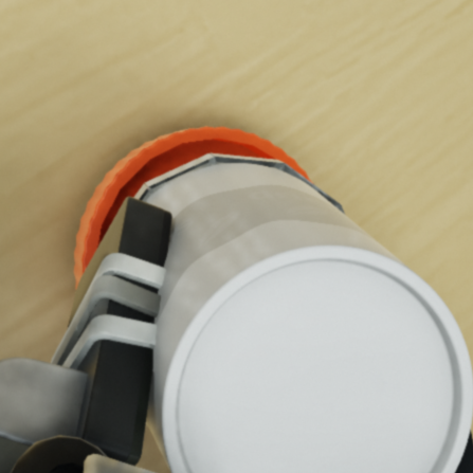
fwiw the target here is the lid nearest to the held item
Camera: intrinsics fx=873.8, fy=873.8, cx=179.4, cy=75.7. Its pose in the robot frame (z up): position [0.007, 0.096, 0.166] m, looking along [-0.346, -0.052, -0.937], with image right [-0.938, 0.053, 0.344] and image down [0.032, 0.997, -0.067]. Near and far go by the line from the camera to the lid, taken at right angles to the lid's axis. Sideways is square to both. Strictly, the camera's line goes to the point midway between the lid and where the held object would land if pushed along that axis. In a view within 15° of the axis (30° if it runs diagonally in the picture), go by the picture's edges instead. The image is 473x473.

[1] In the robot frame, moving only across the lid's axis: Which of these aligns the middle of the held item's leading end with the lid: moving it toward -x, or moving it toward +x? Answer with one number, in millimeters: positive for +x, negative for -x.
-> -5.2
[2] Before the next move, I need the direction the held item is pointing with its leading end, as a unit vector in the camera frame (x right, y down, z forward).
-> [-0.16, -0.03, 0.99]
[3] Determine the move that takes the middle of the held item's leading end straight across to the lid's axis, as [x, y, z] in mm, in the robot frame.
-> [-5.2, -1.1, 0.0]
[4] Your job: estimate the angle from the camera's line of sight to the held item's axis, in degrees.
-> 20
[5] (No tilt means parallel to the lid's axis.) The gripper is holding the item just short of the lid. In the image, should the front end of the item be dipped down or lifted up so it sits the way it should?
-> down
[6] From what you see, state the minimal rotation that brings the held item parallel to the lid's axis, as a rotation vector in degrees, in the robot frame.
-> [5, -11, 0]
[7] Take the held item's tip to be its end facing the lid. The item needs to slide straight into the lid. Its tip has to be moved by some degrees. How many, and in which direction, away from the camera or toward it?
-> 8 degrees, toward the camera.
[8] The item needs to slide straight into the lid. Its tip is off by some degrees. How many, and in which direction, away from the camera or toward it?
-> 8 degrees, away from the camera.
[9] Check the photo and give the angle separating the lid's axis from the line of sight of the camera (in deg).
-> 24
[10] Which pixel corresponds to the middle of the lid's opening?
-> x=215, y=262
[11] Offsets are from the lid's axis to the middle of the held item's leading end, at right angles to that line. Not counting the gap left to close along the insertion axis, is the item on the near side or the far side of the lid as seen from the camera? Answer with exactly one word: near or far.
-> near
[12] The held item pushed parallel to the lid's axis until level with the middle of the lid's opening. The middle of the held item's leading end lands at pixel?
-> x=189, y=271
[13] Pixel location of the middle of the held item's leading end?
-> x=228, y=287
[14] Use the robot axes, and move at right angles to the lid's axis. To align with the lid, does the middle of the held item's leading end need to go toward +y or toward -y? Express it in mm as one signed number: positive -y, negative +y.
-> 1.1
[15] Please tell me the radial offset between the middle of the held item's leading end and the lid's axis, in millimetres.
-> 5.3
